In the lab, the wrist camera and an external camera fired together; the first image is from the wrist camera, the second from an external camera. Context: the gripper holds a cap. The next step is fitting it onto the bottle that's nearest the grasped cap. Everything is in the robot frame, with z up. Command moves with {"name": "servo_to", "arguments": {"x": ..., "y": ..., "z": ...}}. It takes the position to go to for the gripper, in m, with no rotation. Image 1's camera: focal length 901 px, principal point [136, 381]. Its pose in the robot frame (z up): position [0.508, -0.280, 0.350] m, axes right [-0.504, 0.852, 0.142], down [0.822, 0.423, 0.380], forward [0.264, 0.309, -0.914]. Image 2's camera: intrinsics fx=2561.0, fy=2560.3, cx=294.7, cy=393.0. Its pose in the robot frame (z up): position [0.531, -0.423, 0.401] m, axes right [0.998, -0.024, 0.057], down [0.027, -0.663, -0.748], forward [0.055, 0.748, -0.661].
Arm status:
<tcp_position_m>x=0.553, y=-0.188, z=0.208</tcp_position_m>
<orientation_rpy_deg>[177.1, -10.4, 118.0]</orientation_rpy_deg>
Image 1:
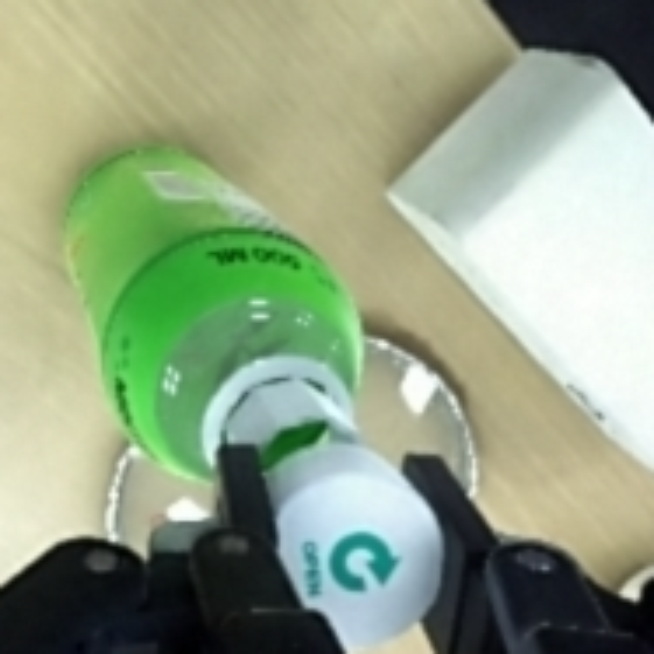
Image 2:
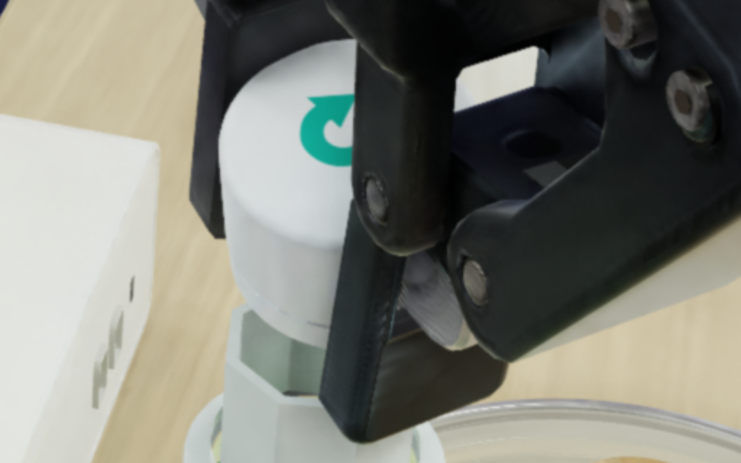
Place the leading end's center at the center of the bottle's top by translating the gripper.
{"name": "servo_to", "arguments": {"x": 0.550, "y": -0.190, "z": 0.195}}
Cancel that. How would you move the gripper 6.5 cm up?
{"name": "servo_to", "arguments": {"x": 0.553, "y": -0.188, "z": 0.273}}
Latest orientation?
[177.1, -10.4, 118.0]
